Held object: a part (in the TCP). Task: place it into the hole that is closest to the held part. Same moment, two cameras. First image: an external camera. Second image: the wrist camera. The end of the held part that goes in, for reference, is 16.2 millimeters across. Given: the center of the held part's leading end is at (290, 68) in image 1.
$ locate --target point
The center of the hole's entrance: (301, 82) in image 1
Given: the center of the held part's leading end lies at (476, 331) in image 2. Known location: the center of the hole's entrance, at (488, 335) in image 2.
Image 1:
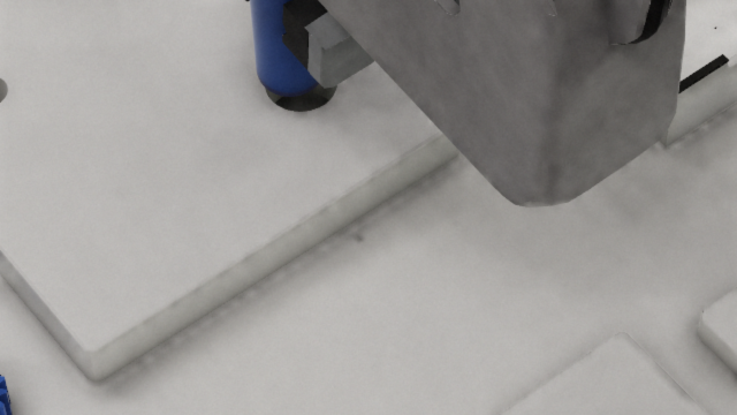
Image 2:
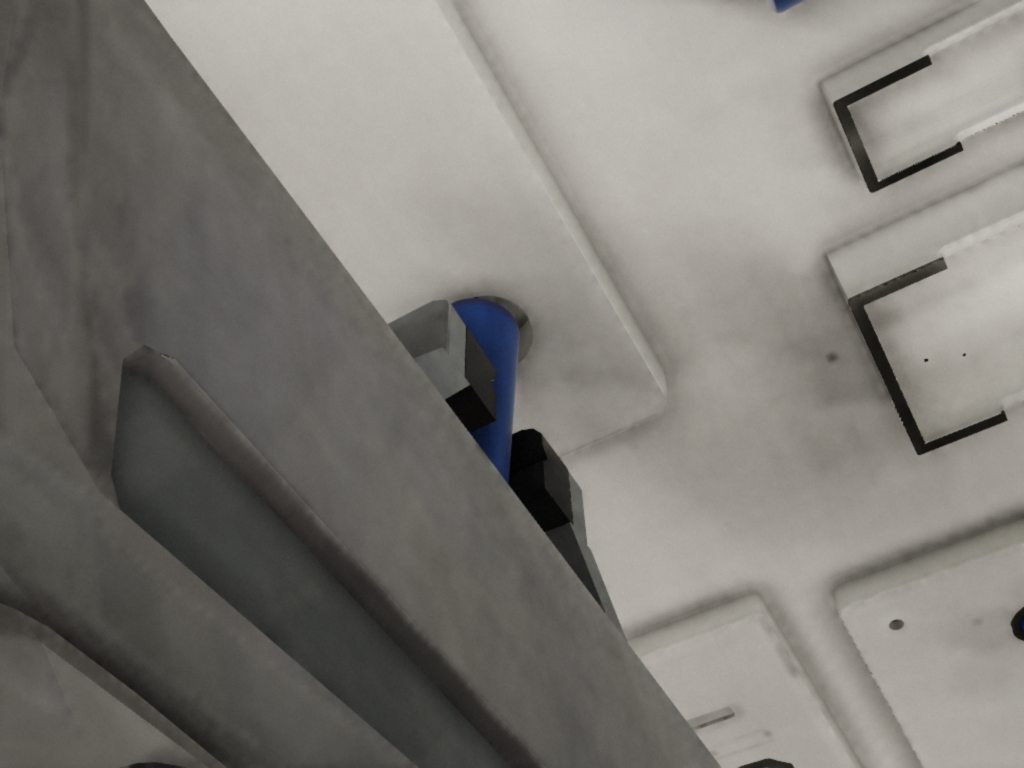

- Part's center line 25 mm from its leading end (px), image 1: (286, 10)
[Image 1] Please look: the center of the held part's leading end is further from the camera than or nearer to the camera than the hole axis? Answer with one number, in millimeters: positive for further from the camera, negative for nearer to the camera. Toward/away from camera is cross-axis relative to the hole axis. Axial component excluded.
2.3
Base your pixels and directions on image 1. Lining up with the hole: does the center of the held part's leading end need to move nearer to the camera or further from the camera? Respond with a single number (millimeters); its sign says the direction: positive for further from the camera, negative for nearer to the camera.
-2.3
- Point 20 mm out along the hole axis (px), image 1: (298, 28)
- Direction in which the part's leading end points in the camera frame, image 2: [0.05, -0.64, 0.77]
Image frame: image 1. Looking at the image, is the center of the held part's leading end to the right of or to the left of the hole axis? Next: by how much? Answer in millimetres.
Left, 2.2 mm
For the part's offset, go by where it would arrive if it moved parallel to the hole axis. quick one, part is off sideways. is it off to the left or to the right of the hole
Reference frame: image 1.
to the left
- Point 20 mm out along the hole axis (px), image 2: (482, 392)
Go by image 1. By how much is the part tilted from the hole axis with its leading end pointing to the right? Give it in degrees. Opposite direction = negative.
1
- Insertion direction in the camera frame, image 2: [0.03, -0.53, 0.84]
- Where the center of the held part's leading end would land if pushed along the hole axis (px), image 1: (291, 75)
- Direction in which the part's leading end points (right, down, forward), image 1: [0.01, 0.47, 0.88]
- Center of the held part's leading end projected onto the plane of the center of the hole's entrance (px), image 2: (477, 324)
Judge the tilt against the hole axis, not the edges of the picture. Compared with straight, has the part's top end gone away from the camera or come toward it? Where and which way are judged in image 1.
Toward
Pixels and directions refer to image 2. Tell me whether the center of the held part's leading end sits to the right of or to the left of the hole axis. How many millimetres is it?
Left, 2.3 mm
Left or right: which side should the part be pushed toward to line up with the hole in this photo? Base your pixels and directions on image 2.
right
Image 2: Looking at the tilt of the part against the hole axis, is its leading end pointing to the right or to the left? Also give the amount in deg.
Right, 1 degree
